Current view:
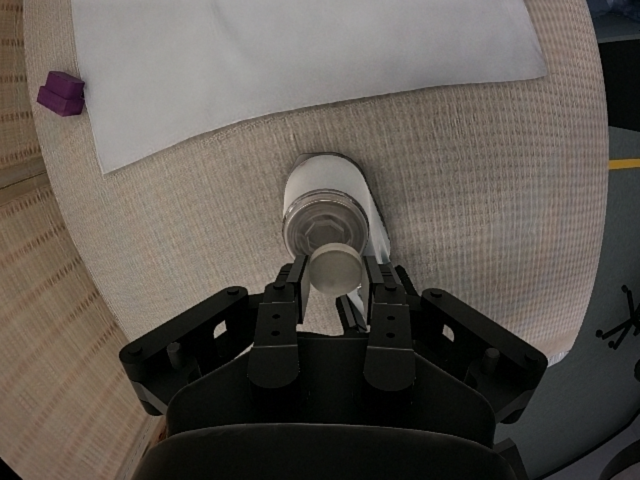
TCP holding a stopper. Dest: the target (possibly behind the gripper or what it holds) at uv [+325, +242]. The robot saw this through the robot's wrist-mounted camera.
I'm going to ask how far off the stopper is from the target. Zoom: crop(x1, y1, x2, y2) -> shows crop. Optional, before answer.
crop(290, 200, 400, 310)
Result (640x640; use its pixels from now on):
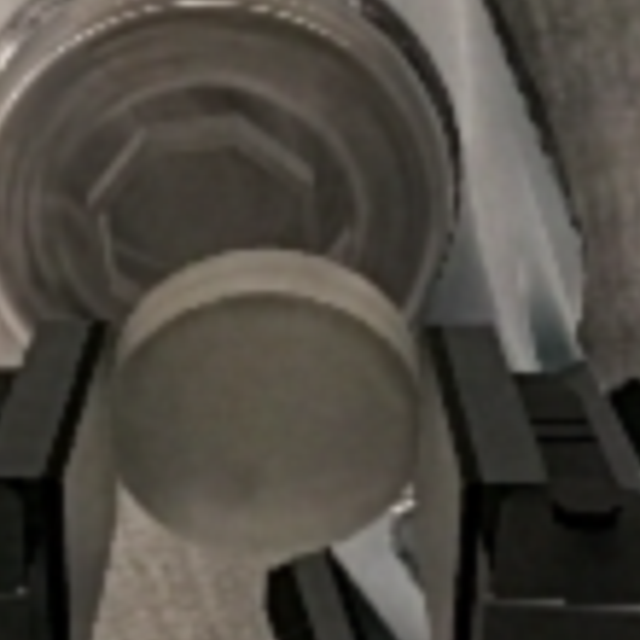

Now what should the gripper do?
Tilt the stopper's rear end 3.1° toward the camera, pivoting on its leading end. Move the stopper 6.2 mm left and 9.9 mm toward the camera. Then slide it straight on.

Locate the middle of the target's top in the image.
x=204, y=244

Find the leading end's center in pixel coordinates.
x=265, y=387

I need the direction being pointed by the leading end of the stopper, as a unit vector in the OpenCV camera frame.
[0.05, -0.45, 0.89]

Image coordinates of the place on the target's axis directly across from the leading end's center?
x=201, y=294

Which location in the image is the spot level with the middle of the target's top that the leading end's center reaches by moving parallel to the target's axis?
x=264, y=333

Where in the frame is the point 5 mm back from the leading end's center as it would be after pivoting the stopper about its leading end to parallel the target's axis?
x=266, y=412
